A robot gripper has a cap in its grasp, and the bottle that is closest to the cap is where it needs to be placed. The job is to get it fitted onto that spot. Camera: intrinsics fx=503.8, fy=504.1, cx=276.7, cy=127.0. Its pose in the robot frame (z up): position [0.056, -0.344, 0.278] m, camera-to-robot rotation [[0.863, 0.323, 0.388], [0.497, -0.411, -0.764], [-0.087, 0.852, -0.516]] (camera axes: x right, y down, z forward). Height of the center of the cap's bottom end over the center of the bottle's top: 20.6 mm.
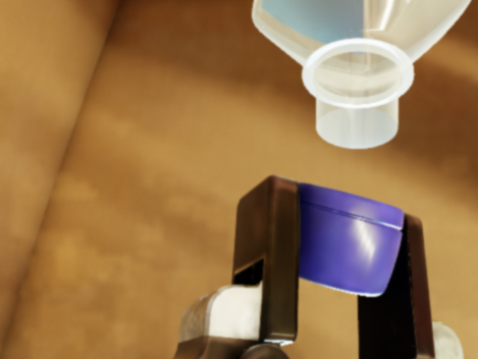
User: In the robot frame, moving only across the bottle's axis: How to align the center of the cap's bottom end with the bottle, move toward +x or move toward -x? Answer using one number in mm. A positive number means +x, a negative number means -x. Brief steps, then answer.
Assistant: Move to the right ≈ 2.2 mm, along [0.80, 0.60, 0.00]
Move further from the camera ≈ 0.1 mm, along [0.60, -0.80, 0.00]
x: 2.2 × 0.8 + 0.1 × 0.6 = 1.8 mm
Final answer: 1.8

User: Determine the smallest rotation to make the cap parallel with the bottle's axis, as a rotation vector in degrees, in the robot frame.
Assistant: [-24, -1, 0]

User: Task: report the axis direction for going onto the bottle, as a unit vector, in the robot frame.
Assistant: [0.00, 0.00, -1.00]

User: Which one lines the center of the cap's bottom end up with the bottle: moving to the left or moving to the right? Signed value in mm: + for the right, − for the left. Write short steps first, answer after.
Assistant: Leading end at (347, 196), bottle at (356, 129)
Gap along the axis ≈ 20.6 mm
Pushed straight on, it lands at (348, 129)
Its miss has a component of 8.0 px to the left
Scale that way ≈ 3.57 px/mm
Offset = 8.0 / 3.57 = 2.2 mm
Final answer: 2.2

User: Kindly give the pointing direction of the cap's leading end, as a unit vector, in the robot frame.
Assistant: [-0.02, 0.41, -0.91]

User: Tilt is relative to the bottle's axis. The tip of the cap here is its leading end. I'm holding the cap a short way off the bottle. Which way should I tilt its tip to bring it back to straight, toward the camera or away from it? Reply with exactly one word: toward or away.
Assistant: away

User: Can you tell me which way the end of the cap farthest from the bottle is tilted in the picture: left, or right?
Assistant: Left

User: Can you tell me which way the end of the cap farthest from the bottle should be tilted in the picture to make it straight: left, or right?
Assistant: Right

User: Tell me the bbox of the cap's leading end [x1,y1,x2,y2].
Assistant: [291, 180, 405, 211]

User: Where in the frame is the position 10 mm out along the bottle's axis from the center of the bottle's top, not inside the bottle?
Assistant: (356, 160)

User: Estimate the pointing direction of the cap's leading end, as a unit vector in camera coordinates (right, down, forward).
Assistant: [0.26, -0.95, 0.15]

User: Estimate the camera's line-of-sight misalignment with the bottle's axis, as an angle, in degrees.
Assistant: 59

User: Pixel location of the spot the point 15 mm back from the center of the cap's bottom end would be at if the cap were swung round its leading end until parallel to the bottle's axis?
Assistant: (346, 252)
